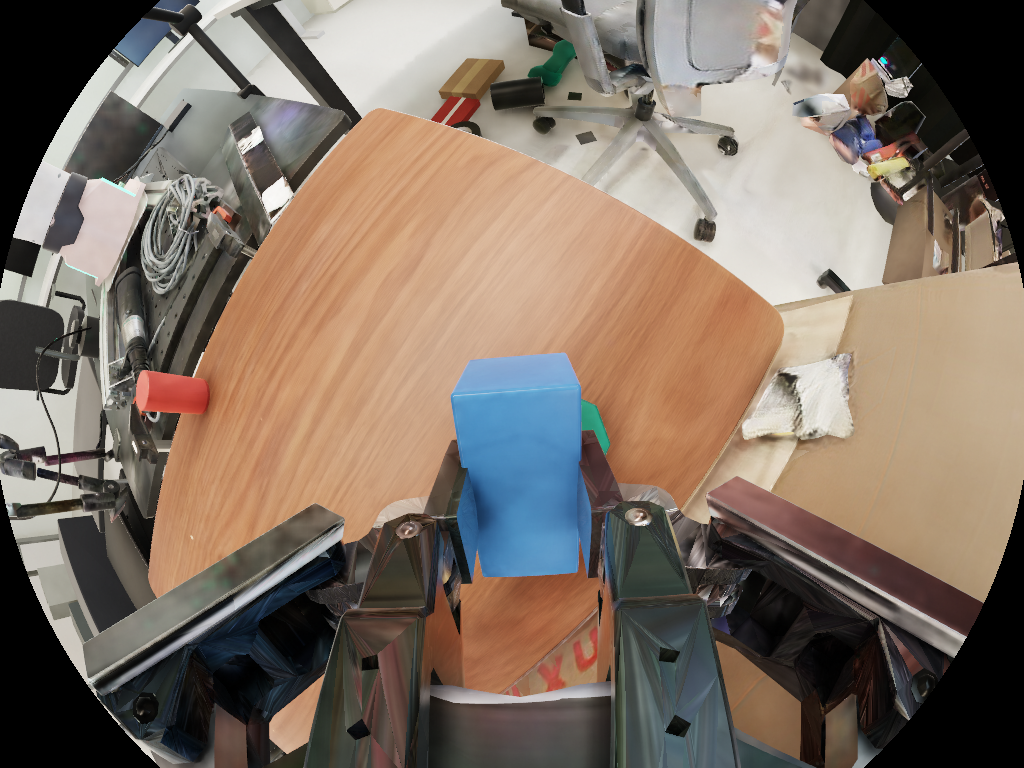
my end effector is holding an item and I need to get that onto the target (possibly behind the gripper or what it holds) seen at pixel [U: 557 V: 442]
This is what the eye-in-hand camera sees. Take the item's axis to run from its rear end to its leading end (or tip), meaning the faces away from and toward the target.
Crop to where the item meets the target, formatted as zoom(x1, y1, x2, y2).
zoom(370, 270, 690, 590)
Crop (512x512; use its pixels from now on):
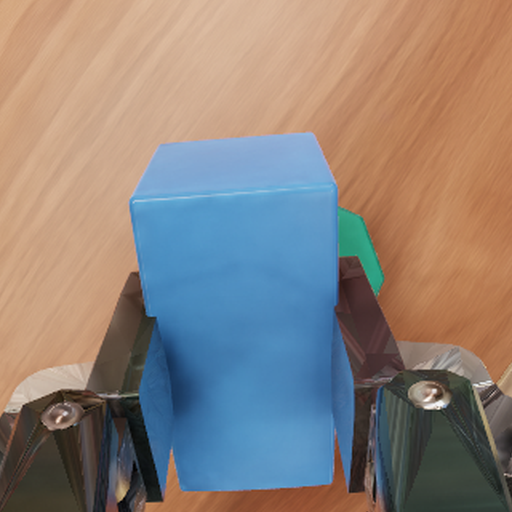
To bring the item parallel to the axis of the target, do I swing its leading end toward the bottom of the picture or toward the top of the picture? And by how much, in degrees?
Down, 24°
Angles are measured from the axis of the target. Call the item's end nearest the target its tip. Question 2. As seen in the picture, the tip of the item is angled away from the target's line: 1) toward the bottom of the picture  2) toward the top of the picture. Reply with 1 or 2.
2
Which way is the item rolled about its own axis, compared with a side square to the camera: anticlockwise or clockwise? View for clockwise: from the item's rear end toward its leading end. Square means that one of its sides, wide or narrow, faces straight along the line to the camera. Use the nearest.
Anticlockwise
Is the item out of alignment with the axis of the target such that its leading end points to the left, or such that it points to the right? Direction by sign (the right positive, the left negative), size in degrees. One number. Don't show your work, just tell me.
-7
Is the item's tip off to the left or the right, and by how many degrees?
The left, 7°
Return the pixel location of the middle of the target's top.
[299, 275]
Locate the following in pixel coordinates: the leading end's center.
[246, 280]
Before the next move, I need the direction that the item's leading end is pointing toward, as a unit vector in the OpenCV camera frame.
[0.03, -0.32, 0.95]
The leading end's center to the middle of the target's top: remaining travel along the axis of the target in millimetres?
Unclear when looking along the axis: roughly 16 to 31 mm. A side view would settle it.
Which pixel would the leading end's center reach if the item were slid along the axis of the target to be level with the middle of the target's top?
[257, 274]
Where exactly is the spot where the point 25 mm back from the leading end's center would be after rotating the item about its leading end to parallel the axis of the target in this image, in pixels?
[226, 292]
